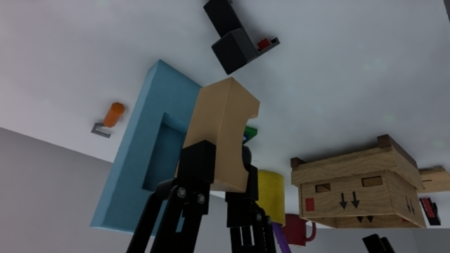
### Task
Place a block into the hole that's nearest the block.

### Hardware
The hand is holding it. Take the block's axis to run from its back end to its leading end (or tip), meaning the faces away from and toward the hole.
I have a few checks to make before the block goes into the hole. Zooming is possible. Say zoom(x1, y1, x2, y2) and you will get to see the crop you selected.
zoom(100, 50, 290, 240)
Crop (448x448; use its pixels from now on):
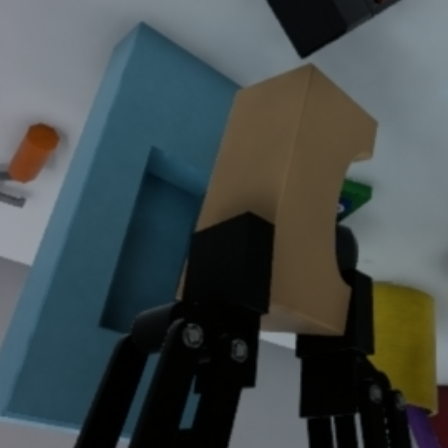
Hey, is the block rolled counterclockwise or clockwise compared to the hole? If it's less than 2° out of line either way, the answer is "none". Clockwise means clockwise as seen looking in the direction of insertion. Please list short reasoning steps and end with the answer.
Across its leading end, its midline runs from [219, 316] to [271, 117]
Matched to the hole, that would run from [219, 316] to [271, 117]
So it's rolled about 0°
Answer: none
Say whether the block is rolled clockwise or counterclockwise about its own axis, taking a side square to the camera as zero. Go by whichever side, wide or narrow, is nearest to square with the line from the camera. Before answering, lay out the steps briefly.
Across its leading end, its midline runs from [219, 316] to [271, 117]
Square to the camera, that would run from [264, 316] to [230, 102]
So it's rolled about 31° clockwise
Answer: clockwise
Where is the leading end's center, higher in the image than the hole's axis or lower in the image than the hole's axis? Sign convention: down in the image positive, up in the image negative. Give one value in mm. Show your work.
Leading end at [247, 208], hole at [169, 245]
Gap along the axis ≈ 37.6 mm
Pushed straight in, it lands at [173, 239]
Its miss has a component of 4.2 px up in the image
Scale that way ≈ 3.16 px/mm
Offset = 4.2 / 3.16 = 1.3 mm
Answer: -1.3
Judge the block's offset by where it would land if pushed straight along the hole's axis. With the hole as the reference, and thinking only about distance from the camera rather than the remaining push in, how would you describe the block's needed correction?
Closer to the camera
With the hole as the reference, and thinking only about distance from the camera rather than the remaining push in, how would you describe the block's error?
Further from the camera than the target
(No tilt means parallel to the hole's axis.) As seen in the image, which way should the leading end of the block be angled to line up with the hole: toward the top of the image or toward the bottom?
bottom
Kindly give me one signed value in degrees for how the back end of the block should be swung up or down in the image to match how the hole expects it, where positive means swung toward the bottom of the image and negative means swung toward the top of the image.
-9°
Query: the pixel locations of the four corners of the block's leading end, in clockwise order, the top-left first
[235, 91], [303, 141], [259, 331], [173, 298]
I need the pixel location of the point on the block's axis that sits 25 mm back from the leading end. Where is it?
[317, 197]
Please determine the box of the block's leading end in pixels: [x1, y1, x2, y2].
[173, 91, 303, 331]
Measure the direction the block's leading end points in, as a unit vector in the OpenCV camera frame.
[-0.73, 0.15, 0.67]
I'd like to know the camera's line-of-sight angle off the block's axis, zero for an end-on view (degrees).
43°
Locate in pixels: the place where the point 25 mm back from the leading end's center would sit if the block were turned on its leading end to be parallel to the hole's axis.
[312, 182]
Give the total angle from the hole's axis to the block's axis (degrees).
9°
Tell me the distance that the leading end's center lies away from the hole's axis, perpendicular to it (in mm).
2.4 mm
